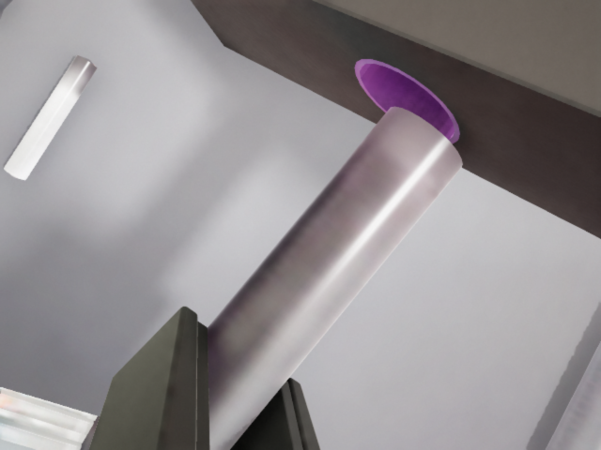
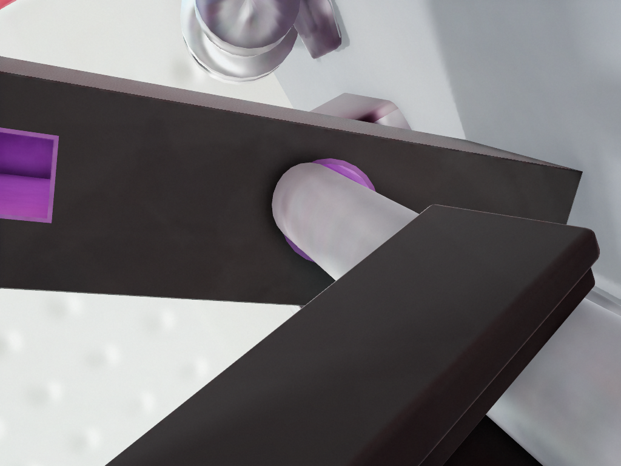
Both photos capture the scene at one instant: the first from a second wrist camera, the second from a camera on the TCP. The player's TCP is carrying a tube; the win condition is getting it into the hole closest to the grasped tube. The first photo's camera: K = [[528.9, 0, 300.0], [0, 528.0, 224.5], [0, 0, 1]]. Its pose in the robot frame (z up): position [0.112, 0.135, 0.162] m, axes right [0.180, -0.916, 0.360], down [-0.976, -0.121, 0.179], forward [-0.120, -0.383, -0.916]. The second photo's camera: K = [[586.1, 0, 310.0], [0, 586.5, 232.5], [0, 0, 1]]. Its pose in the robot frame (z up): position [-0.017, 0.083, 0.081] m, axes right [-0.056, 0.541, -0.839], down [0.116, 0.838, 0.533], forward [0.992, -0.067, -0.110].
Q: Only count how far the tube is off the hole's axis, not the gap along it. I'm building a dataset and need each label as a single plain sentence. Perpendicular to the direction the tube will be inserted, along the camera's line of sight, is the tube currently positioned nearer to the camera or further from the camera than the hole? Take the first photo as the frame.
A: It is positioned nearer to the camera.
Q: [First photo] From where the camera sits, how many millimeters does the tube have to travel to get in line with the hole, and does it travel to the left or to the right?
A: 8 mm, to the left
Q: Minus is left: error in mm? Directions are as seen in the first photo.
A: 8 mm
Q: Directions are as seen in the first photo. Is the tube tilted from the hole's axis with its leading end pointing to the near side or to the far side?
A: Near side
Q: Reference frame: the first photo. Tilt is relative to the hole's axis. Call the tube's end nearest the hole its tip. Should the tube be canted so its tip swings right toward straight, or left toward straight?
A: Left
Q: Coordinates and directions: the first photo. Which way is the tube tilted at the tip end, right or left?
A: Right
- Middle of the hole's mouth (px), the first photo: (405,103)
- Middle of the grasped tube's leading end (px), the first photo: (428,134)
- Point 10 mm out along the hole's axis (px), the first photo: (379,139)
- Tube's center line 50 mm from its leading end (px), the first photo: (283,310)
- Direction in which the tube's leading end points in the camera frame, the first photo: [0.64, -0.77, 0.04]
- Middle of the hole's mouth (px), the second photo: (331,212)
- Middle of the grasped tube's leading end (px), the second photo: (308,202)
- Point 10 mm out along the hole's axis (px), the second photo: (345,223)
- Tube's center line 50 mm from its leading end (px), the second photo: (417,276)
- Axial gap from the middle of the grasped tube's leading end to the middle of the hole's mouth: 0.003 m
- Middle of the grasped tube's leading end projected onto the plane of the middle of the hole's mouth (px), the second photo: (304,199)
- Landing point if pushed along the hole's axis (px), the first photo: (436,123)
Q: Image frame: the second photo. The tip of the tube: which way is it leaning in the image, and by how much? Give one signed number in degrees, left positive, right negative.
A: 4°
